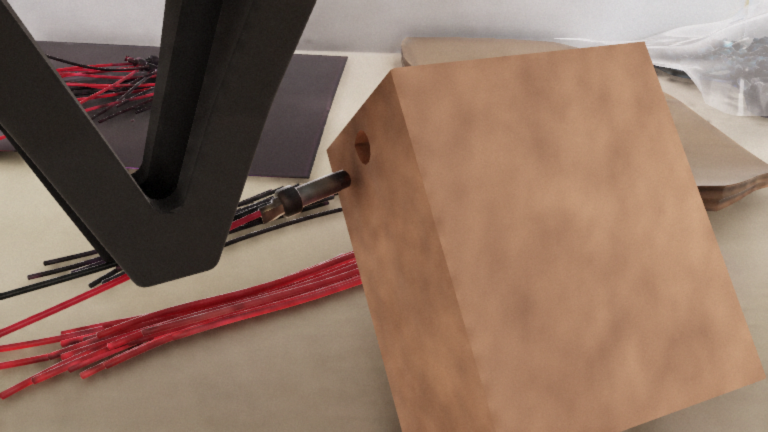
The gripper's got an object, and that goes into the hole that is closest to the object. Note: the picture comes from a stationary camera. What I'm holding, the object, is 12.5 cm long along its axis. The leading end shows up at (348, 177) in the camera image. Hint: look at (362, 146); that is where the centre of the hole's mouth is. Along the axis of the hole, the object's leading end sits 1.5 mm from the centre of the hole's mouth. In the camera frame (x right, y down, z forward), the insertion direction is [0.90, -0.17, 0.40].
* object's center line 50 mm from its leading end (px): (94, 281)
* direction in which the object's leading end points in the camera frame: [0.85, -0.37, 0.37]
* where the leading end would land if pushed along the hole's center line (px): (355, 176)

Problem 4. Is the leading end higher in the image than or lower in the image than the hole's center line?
lower

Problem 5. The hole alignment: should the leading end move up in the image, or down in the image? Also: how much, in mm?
up, 5.3 mm

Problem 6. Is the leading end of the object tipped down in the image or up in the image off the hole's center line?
up

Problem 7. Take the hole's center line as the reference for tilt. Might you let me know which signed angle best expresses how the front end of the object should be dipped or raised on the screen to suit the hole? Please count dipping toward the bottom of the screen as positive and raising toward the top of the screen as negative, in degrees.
+12°

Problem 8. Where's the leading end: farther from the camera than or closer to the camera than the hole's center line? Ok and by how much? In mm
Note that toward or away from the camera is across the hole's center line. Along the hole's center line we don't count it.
farther, 5.8 mm
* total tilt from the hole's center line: 12°
